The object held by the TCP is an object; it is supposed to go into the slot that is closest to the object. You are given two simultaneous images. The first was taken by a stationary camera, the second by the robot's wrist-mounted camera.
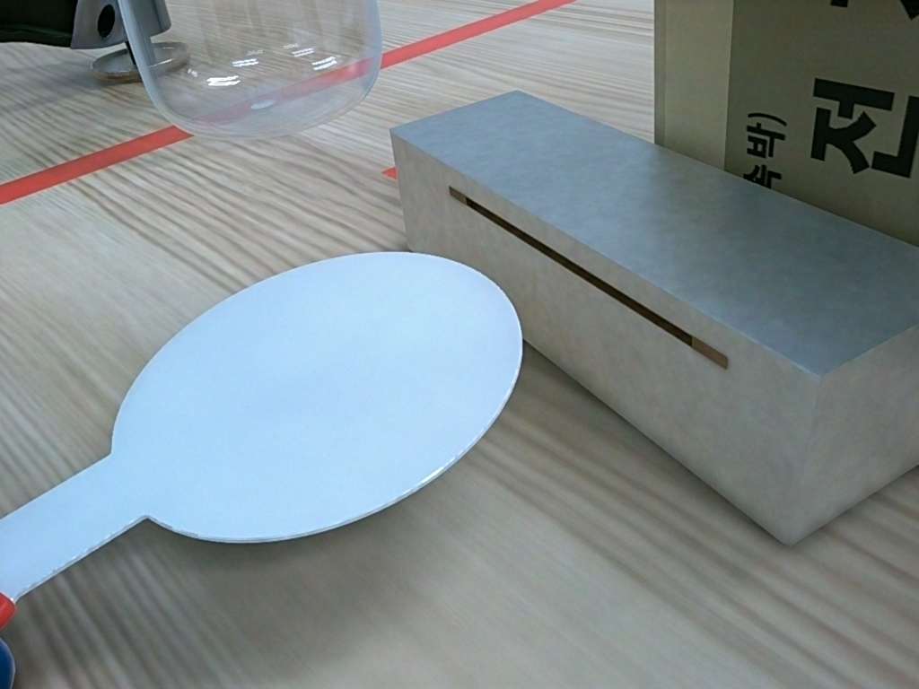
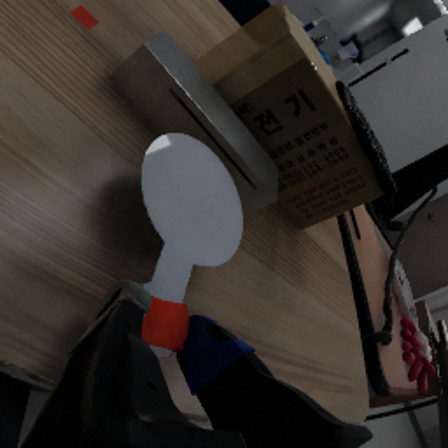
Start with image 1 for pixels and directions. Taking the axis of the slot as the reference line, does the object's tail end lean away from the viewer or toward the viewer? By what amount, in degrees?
Toward, 1°
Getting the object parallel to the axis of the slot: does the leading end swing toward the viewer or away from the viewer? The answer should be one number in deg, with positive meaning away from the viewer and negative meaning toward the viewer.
-1
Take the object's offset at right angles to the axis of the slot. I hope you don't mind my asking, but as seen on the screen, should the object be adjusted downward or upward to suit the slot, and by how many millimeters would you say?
Downward, 3.4 mm
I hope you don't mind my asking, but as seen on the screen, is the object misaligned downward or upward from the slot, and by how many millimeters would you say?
Upward, 3.4 mm
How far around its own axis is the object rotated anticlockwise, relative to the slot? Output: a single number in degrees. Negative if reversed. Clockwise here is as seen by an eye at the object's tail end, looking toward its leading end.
0
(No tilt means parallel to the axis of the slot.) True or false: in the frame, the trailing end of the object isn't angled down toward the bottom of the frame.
False
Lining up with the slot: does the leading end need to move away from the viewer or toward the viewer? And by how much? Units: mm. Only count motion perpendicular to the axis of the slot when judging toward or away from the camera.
Away, 0.5 mm
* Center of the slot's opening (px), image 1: (560,259)
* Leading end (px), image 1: (477,272)
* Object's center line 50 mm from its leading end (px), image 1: (243,414)
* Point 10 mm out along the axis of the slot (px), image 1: (518,276)
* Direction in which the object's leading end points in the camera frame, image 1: [0.79, -0.50, 0.36]
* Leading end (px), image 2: (212,152)
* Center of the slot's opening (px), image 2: (215,142)
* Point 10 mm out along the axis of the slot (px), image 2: (212,150)
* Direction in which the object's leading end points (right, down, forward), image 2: [0.20, -0.66, 0.73]
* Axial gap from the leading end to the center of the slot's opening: 17.8 mm
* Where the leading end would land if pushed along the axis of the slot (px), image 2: (217,137)
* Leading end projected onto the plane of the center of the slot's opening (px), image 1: (555,242)
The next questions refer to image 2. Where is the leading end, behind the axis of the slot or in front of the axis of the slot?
In front
